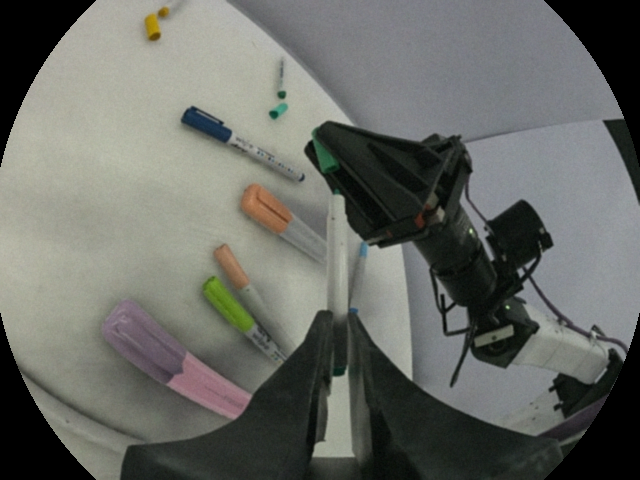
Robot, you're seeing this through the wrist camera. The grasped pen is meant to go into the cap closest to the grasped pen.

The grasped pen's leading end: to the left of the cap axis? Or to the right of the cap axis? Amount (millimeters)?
0.0 mm
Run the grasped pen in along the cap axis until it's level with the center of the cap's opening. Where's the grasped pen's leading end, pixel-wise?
(331, 170)
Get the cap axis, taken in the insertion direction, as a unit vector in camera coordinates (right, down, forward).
[-0.24, -0.97, 0.08]
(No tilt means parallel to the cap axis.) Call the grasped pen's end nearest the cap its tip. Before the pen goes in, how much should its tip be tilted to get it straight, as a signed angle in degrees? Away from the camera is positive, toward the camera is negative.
-14°
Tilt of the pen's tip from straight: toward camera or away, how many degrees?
Away, 14°
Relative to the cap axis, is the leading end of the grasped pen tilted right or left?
right
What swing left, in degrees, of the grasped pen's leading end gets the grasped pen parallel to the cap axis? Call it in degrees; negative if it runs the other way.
13
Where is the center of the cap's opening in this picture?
(331, 169)
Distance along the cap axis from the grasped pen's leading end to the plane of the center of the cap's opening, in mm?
13.6 mm
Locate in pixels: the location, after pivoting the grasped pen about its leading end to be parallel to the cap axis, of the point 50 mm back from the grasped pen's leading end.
(357, 265)
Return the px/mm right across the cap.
1.5
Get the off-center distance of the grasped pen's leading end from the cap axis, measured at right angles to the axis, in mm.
1.6 mm
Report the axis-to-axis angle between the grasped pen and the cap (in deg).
19°
